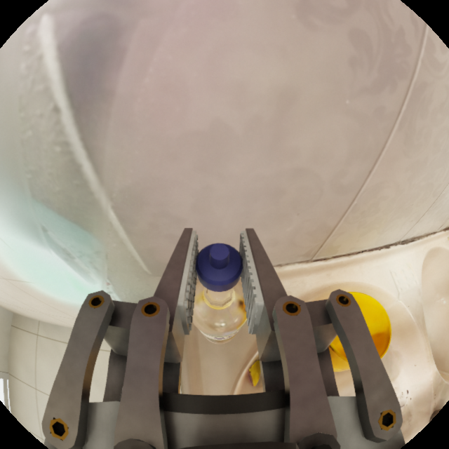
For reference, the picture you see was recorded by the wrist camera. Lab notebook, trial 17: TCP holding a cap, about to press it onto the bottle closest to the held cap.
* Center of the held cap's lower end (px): x=219, y=271
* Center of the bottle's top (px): x=218, y=290
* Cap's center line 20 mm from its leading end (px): x=219, y=253
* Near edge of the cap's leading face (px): x=219, y=292
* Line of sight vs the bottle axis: 19°
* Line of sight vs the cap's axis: 24°
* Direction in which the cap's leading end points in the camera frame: [-0.03, 0.62, 0.79]
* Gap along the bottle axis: 2.28 cm
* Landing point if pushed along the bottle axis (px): x=219, y=284

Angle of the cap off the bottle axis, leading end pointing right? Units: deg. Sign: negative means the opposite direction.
-1

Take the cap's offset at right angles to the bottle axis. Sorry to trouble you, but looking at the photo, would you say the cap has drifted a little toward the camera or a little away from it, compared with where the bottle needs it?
away

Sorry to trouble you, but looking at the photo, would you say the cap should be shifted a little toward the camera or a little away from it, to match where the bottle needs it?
toward

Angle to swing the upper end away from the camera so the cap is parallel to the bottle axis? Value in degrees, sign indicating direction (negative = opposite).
0
